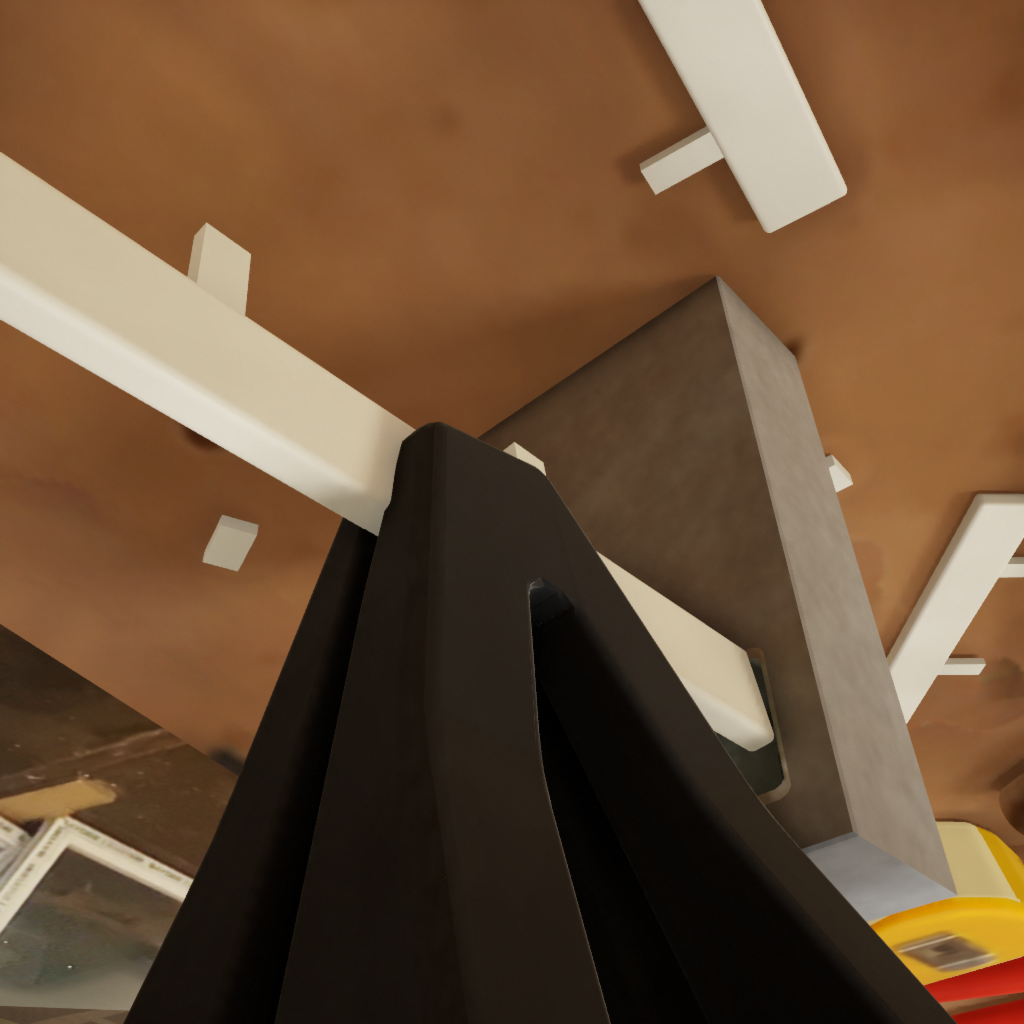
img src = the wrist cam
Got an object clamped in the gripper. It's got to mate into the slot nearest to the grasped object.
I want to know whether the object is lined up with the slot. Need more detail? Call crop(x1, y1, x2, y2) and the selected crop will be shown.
crop(590, 510, 890, 810)
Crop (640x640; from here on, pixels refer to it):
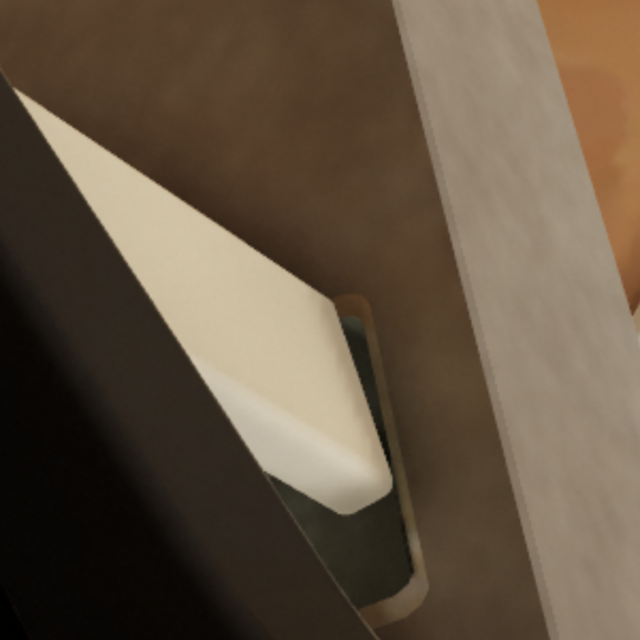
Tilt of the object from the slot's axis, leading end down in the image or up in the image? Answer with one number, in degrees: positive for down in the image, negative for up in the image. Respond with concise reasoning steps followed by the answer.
Leading end at [341, 408]
10 mm back along its center line: [221, 333]
If it were straight, that would be at [224, 329]
The difference has a component of 4.3 px down in the image
At about 21.43 px/mm, that's 4.3 / 21.43 = 0.2 mm
Its tail end leans asin(0.2 / 10) = 1° that way, so its leading end points up in the image
Answer: -1
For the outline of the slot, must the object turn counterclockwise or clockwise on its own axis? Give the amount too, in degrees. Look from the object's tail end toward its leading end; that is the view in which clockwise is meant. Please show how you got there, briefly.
Across its leading end, its midline runs from [313, 424] to [369, 391]
Matched to the slot, that would run from [312, 420] to [370, 395]
So it's rolled about 6° counterclockwise
Answer: clockwise, 6 degrees
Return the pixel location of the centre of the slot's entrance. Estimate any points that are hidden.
[325, 466]
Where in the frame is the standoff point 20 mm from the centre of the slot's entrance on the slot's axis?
[76, 308]
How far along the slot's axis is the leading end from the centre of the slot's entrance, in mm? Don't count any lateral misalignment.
1.0 mm
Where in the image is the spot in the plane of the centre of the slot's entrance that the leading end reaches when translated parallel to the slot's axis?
[351, 415]
